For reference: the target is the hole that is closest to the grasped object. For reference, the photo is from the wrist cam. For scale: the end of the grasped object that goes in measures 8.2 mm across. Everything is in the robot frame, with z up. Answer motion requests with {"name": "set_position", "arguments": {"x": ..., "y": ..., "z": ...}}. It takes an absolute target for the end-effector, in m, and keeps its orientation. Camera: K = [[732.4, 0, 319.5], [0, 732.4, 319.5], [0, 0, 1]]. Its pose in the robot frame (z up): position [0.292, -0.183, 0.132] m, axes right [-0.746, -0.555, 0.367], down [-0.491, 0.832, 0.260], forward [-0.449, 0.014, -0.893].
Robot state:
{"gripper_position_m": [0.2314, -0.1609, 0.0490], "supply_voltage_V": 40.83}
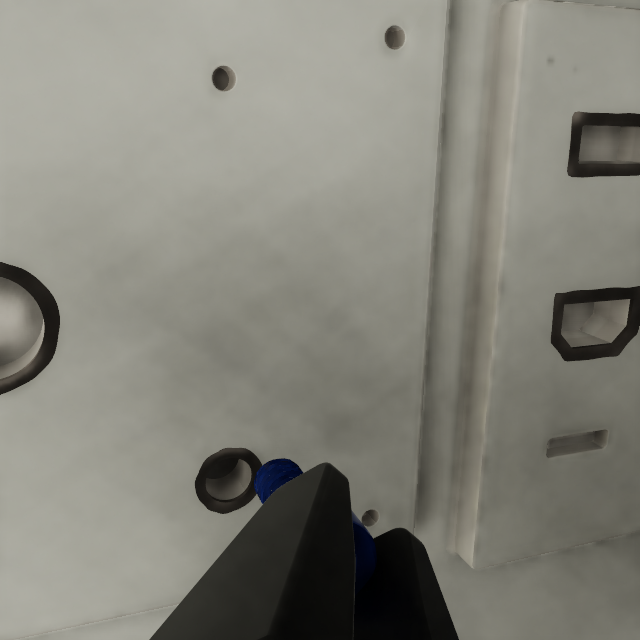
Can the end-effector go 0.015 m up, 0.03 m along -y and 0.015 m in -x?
{"name": "set_position", "arguments": {"x": 0.2164, "y": -0.1909, "z": 0.0640}}
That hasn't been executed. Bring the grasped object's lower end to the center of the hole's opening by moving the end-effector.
{"name": "set_position", "arguments": {"x": 0.2323, "y": -0.1535, "z": 0.0365}}
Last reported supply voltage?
40.83 V
